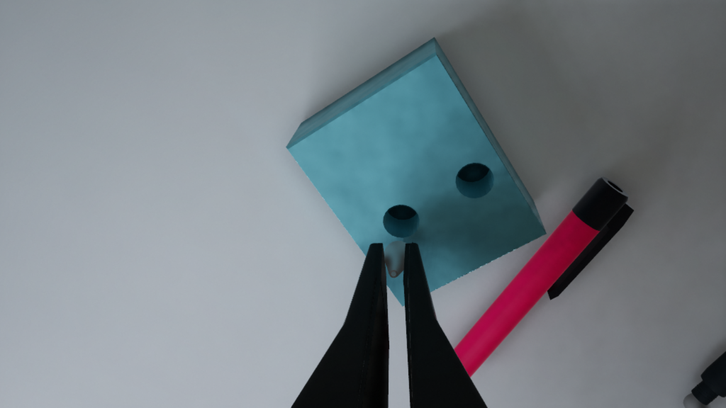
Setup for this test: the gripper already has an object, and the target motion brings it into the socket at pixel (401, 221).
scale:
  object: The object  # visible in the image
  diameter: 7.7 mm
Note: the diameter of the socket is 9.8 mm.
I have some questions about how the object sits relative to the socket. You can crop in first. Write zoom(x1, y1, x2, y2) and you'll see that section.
zoom(300, 150, 460, 310)
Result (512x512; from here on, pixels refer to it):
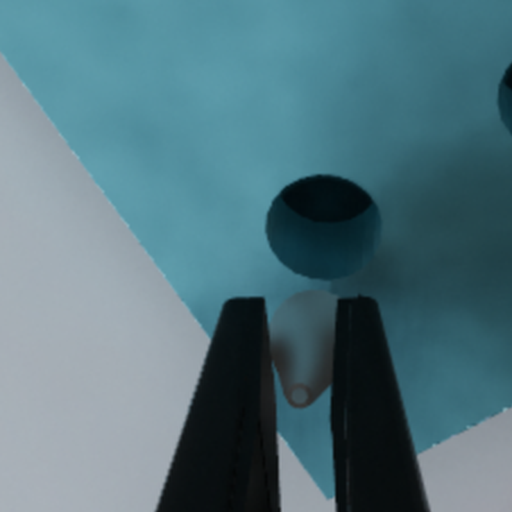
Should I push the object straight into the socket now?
No. Swing the object's back end 3° right and 15° away from the camera, pivoting on its leading end. Move the object 8 mm toward the camera. Then push it straight in.
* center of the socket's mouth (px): [323, 228]
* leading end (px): [314, 334]
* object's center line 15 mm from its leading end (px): [302, 380]
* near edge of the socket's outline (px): [328, 174]
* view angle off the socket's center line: 26°
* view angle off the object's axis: 14°
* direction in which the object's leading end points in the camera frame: [0.12, -0.16, 0.98]
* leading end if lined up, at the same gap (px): [322, 249]
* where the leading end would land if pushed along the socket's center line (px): [316, 311]
